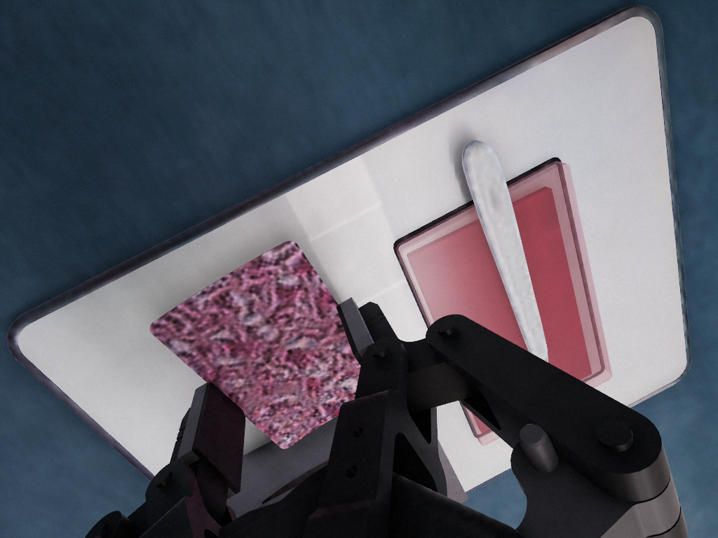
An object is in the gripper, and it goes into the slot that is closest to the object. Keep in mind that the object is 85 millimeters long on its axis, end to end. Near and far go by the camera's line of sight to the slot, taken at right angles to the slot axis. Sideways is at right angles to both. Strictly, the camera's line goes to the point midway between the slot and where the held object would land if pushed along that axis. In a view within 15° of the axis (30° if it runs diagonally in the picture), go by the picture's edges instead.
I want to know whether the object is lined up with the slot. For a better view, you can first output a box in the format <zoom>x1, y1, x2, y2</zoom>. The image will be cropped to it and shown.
<zoom>190, 138, 590, 538</zoom>
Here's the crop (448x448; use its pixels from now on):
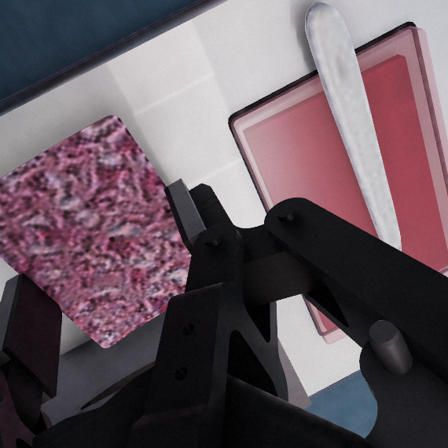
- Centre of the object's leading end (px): (166,312)
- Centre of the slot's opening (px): (145,370)

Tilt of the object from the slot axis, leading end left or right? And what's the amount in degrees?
Right, 6°
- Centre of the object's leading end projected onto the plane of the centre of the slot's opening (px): (183,337)
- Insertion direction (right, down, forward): [0.41, 0.80, 0.44]

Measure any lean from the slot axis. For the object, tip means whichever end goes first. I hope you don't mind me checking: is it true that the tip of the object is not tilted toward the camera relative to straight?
Yes

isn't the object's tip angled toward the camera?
no

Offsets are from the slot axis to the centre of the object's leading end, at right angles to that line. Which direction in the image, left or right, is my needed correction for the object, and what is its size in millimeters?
Left, 19 mm

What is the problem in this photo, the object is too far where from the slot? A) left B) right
B

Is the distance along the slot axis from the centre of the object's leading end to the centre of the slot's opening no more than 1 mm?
No
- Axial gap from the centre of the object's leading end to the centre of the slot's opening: 16 mm
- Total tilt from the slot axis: 8°
